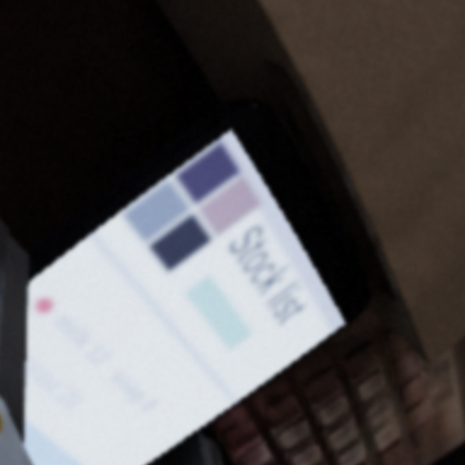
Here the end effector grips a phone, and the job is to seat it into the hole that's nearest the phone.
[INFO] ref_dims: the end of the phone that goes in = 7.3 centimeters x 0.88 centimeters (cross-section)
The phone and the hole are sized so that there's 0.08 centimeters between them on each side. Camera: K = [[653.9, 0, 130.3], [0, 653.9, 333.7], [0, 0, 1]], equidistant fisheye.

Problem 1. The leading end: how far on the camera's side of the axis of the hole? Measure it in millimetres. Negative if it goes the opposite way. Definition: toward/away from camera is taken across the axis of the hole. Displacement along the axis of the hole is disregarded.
-8
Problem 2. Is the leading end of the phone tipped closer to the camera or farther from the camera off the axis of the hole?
closer
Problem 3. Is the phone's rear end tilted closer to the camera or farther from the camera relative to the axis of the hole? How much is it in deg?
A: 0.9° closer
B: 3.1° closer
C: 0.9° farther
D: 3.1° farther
D
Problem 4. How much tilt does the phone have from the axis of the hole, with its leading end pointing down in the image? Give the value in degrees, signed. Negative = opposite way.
+1.5
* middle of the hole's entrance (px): (340, 192)
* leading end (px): (326, 202)
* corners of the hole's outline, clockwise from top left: (260, 57), (285, 65), (399, 304), (376, 286)
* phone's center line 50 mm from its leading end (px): (163, 321)
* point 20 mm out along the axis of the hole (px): (275, 243)
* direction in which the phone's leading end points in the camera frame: [0.80, -0.59, -0.16]
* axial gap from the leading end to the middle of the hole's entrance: 2 mm
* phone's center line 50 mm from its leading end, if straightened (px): (165, 326)
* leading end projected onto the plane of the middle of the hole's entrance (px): (332, 197)
